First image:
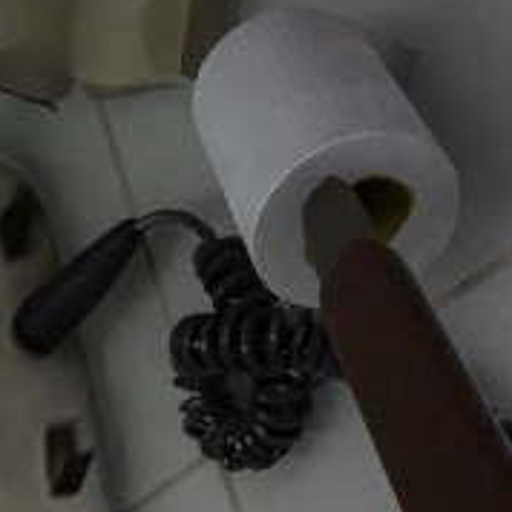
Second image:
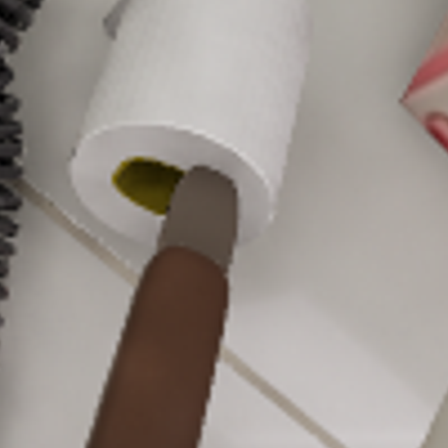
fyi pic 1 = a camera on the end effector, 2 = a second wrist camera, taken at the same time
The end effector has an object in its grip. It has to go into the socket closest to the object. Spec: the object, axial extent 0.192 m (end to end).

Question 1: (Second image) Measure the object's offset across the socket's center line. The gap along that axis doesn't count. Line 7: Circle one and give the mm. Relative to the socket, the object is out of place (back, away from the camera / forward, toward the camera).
Forward, toward the camera, 12.7 mm
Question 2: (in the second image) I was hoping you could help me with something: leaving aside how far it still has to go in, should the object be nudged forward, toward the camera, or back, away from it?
back
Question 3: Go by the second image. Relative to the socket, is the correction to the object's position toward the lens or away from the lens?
Away from the lens
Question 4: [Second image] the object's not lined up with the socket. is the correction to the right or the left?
to the left
